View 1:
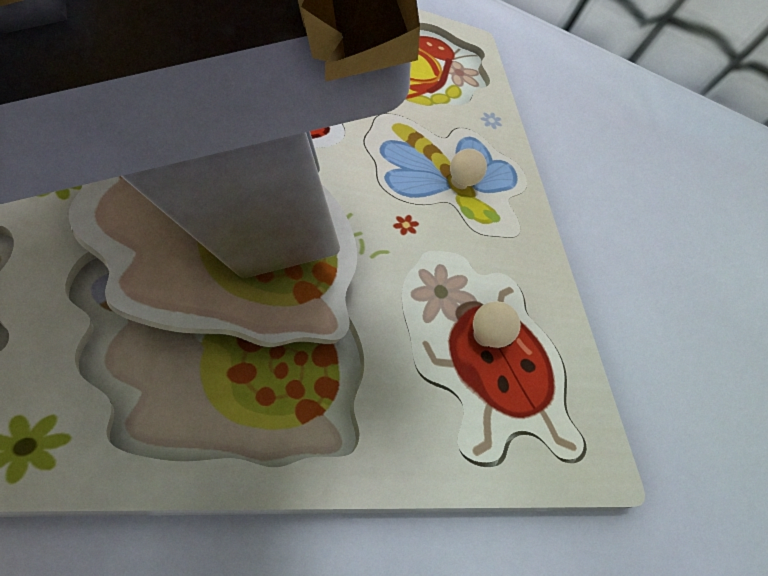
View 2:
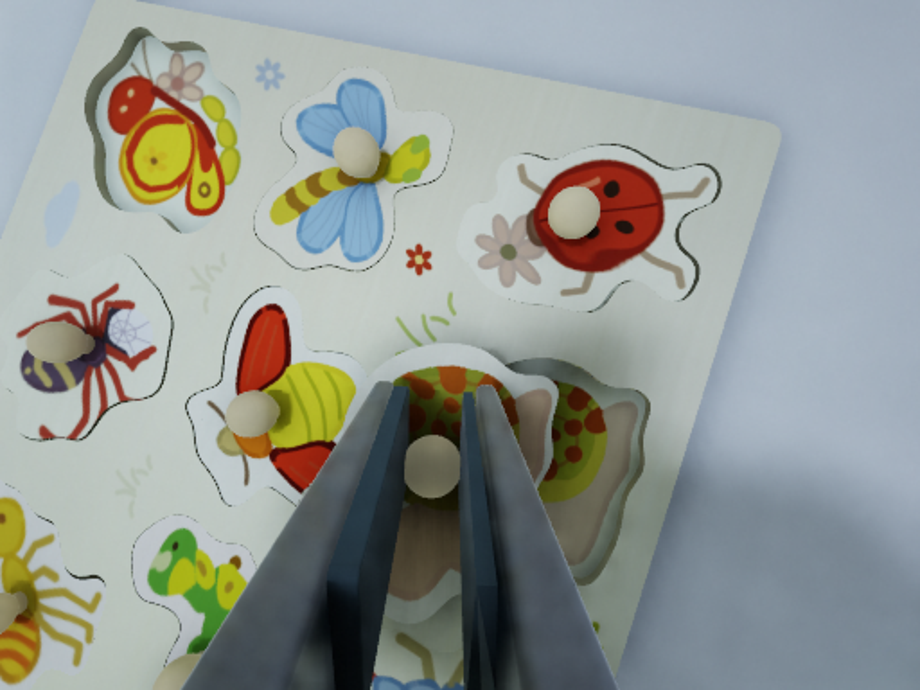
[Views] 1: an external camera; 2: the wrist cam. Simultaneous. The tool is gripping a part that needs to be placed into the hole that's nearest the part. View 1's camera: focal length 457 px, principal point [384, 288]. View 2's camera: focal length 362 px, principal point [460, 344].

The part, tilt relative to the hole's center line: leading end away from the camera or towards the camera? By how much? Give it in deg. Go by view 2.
Away, 7.2°
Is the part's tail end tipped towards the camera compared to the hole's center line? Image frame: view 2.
Yes
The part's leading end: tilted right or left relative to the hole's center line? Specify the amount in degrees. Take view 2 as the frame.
Left, 9.0°
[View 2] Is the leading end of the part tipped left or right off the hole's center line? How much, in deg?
Left, 9.0°
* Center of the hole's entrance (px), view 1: [217, 345]
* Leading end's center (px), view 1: [213, 230]
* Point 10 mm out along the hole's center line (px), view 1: [217, 325]
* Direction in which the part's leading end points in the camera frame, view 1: [-0.42, 0.37, 0.83]
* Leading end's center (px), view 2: [425, 485]
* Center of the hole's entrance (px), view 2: [523, 487]
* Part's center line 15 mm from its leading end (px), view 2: [422, 503]
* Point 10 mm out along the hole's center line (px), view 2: [525, 501]
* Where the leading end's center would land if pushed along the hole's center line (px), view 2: [436, 471]
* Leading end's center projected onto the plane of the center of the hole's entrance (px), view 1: [213, 261]
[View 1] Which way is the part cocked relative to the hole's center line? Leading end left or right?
Left
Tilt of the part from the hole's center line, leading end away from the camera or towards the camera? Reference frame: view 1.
Away
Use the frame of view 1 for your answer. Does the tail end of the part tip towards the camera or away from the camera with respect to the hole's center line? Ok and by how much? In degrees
Towards, 9.7°
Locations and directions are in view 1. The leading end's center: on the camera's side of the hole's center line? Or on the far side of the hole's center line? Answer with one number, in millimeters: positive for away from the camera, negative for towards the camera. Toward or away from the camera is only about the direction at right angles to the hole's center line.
23.2
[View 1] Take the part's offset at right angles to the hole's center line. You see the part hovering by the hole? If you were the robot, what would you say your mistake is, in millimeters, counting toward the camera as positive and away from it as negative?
-23.2 mm
